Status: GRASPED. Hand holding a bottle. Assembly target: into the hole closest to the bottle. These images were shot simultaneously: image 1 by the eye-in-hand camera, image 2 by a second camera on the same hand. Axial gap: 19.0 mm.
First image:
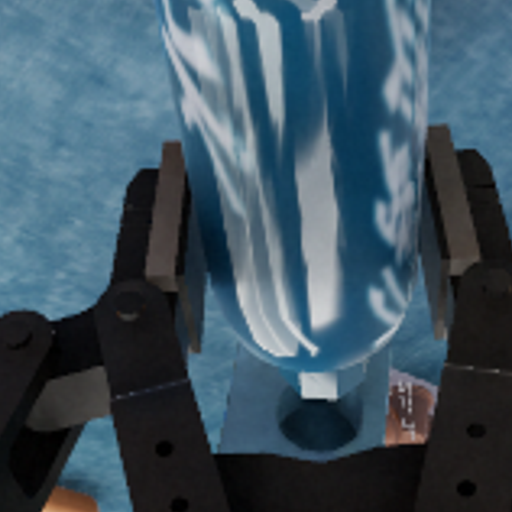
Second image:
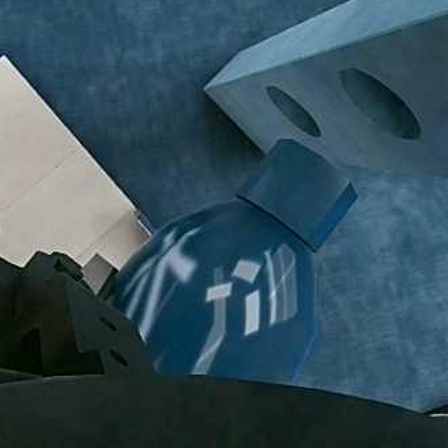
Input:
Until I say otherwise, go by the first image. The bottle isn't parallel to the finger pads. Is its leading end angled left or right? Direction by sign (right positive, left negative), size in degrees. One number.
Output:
0
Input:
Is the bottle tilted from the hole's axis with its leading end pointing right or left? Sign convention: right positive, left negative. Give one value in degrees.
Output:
6
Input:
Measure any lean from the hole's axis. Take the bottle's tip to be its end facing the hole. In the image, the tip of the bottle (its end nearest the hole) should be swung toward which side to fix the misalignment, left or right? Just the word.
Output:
left
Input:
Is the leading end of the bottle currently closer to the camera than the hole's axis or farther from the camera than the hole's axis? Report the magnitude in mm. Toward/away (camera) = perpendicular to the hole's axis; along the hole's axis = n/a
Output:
Farther, 3.4 mm
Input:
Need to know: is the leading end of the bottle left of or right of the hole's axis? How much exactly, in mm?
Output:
Left, 0.8 mm
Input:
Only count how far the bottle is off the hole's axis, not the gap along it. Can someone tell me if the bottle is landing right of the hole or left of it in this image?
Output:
It's landing left of it.
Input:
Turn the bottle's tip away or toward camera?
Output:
toward
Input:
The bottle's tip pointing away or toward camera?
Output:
away
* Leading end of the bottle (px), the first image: [324, 362]
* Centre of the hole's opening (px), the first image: [320, 412]
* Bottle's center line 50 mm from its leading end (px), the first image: [314, 232]
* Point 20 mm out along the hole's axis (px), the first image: [326, 372]
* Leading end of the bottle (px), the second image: [318, 167]
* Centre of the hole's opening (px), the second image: [378, 104]
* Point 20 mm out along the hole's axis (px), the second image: [318, 168]
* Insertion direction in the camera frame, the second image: [0.69, -0.70, 0.16]
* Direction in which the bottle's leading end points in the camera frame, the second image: [0.61, -0.77, 0.17]
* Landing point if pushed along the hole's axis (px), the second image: [373, 107]
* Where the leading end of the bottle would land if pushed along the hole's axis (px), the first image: [318, 400]
